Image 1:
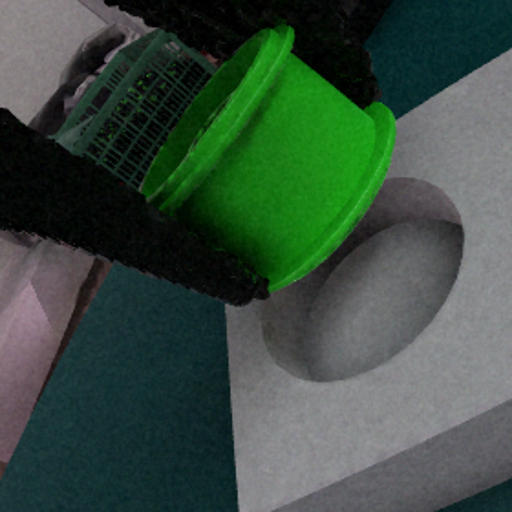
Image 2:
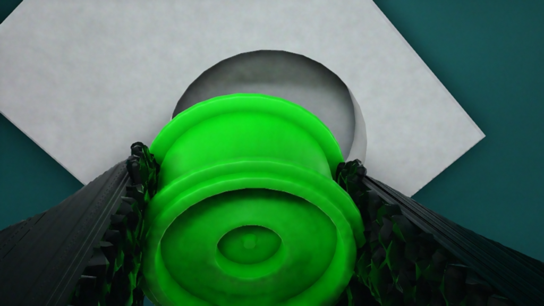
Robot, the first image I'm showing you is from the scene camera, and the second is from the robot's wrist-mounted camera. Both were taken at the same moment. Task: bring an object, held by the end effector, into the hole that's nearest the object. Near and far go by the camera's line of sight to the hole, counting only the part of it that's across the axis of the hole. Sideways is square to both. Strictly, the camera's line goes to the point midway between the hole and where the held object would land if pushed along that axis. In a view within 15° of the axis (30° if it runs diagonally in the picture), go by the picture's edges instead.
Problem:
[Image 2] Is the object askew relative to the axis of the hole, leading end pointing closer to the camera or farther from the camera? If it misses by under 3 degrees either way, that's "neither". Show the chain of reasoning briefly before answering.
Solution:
If it were straight, the object would be seen about 23° from end-on
It's seen about 36° from end-on
Its tail end leans 36 - 23 = 13° farther from the camera, so its leading end points closer to the camera
Answer: closer
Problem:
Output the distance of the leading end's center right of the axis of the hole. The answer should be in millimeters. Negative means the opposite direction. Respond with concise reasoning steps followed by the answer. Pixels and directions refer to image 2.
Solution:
Leading end at [244, 177], hole at [267, 149]
Gap along the axis ≈ 12.3 mm
Pushed straight in, it lands at [242, 151]
Its miss has a component of 24.9 px left
Scale that way ≈ 5.23 px/mm
Offset = 24.9 / 5.23 = 4.8 mm
Answer: -4.8
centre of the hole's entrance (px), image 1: [353, 271]
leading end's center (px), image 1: [317, 200]
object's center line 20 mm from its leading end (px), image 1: [208, 122]
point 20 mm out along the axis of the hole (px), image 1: [271, 195]
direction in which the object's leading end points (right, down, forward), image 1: [0.76, 0.41, 0.51]
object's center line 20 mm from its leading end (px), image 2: [250, 256]
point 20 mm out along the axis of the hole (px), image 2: [275, 192]
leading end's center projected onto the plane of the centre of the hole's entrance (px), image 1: [363, 246]
